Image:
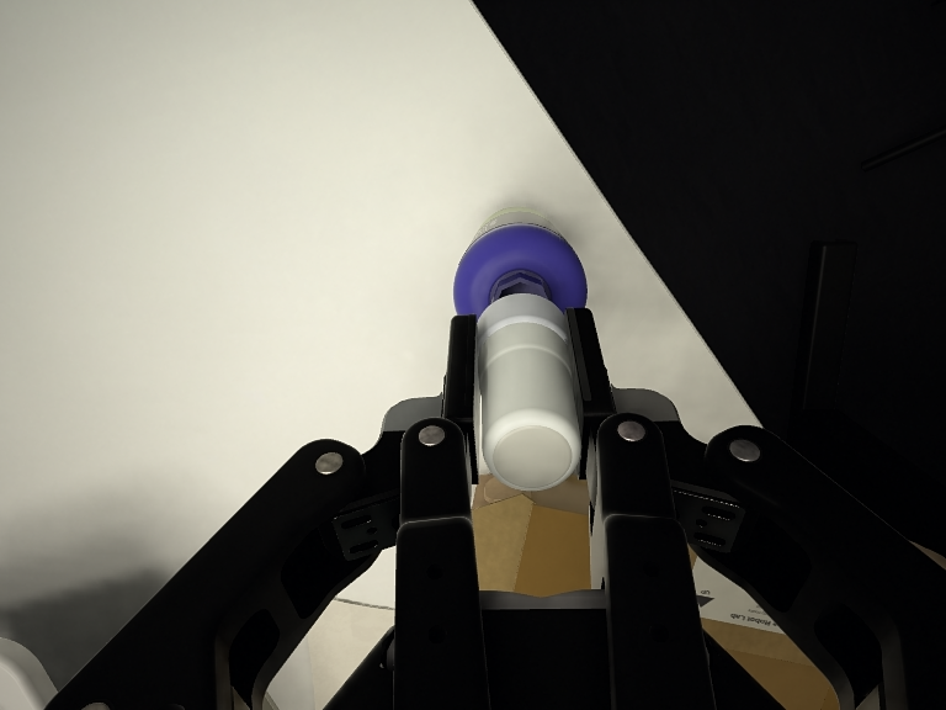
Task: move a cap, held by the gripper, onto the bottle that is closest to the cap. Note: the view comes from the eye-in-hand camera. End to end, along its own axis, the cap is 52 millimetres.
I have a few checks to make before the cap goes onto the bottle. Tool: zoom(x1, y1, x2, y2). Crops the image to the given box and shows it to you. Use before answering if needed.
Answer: zoom(330, 240, 620, 530)
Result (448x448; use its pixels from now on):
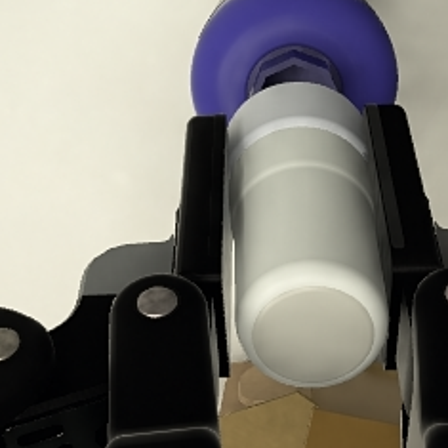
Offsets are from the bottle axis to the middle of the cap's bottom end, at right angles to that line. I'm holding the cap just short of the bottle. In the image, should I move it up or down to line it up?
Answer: down
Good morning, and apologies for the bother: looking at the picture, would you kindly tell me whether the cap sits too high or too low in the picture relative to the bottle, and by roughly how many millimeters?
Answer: Too high, by 1 mm
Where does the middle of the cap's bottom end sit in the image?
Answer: (296, 147)
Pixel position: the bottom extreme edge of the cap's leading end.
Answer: (294, 210)
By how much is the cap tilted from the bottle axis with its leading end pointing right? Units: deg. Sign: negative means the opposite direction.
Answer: -2
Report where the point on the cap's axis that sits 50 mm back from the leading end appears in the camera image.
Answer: (312, 329)
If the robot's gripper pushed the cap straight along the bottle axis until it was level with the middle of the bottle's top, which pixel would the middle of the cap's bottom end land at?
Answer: (293, 101)
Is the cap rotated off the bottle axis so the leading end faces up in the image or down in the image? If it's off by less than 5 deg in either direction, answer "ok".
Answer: Up
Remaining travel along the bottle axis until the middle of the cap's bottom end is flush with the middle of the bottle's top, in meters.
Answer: Can't tell exactly from nearly end-on: roughly 0.025 to 0.046 m. A look from the side would help.
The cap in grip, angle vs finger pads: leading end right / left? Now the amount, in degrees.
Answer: 0 deg
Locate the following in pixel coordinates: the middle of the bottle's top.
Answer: (295, 104)
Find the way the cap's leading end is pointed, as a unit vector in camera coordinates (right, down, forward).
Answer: [0.03, -0.48, 0.88]
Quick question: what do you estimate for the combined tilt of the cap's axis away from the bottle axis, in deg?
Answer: 12 deg
